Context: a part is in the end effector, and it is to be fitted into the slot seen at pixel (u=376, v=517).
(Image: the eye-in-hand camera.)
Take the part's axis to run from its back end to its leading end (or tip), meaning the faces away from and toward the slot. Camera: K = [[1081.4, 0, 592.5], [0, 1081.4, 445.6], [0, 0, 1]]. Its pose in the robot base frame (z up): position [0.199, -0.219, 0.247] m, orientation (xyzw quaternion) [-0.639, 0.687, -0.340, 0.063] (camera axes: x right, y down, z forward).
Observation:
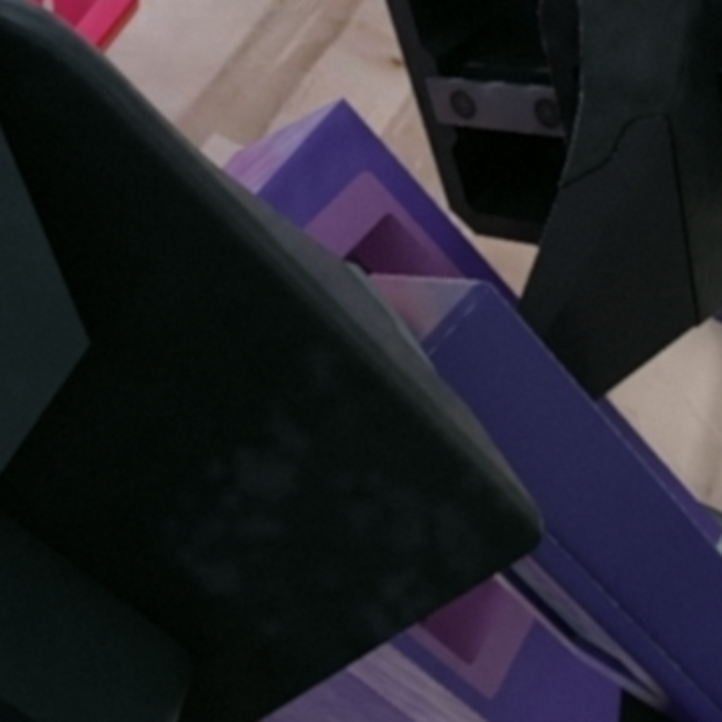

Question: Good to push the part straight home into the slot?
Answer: Not yet. Swing the part's back end 10° up in the image and 9° farther from the camera, pivoting on its leading end. Shift the part 5.9 mm down in the image and 9.6 mm farther from the camera. Then slide it straight in.

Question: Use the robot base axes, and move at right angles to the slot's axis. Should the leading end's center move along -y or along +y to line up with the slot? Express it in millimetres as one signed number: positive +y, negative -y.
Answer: -9.0

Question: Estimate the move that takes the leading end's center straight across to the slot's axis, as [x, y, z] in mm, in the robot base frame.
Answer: [-3.7, -9.0, -5.8]

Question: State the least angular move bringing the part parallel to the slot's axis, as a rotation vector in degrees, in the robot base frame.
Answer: [6, 9, 8]
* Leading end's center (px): (480, 480)
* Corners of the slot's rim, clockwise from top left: (268, 344), (523, 580), (470, 667), (192, 437)
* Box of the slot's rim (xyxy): [192, 344, 523, 667]
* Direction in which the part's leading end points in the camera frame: [-0.51, -0.15, 0.85]
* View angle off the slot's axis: 30°
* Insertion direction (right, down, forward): [-0.66, 0.01, 0.75]
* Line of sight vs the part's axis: 27°
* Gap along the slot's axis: 41.1 mm
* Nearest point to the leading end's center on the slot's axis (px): (539, 530)
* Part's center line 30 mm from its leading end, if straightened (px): (651, 485)
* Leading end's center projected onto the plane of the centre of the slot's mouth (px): (322, 475)
